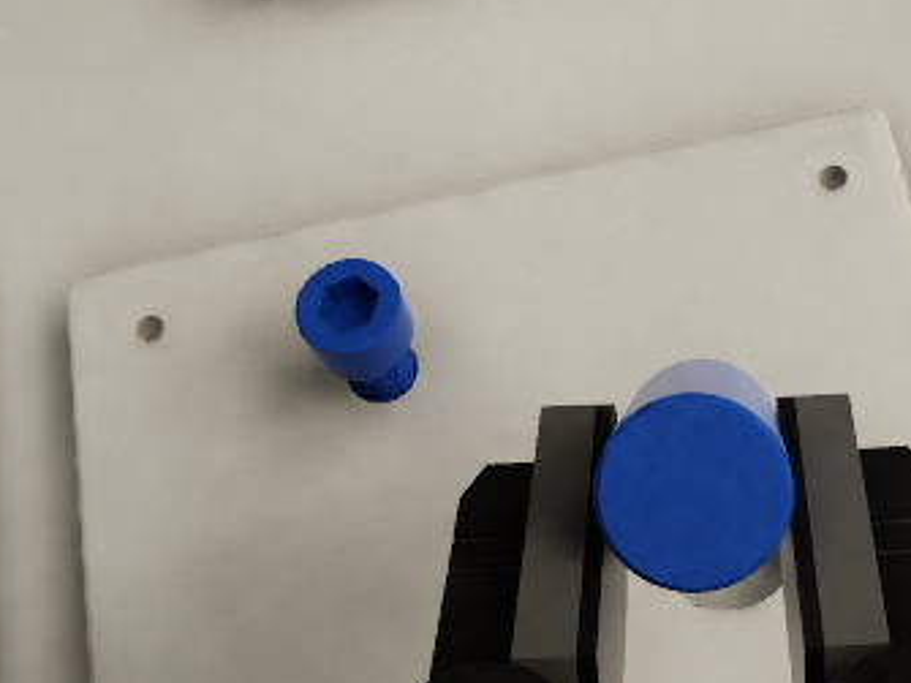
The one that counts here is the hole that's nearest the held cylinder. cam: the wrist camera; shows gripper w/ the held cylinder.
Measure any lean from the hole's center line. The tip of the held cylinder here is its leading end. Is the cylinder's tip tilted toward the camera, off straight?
No.
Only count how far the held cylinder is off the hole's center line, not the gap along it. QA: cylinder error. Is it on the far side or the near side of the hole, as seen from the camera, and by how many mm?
Near side, 1.6 mm
